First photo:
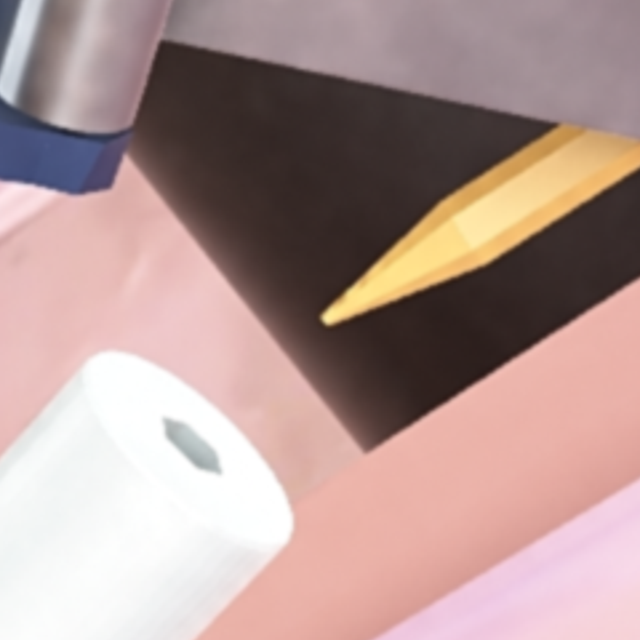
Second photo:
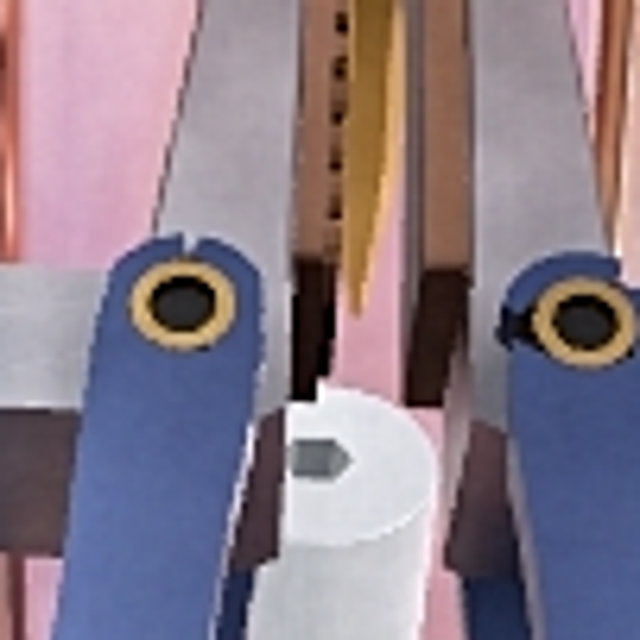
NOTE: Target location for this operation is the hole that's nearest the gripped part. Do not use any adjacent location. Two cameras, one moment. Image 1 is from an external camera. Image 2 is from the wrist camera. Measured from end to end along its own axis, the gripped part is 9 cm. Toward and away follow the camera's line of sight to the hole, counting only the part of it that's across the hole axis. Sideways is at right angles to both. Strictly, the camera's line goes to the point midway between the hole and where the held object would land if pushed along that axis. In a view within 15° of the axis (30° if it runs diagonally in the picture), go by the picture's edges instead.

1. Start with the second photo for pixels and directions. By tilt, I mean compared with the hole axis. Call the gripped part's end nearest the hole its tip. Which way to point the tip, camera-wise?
Away from the camera.
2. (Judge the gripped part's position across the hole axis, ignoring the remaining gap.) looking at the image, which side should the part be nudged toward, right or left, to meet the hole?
left
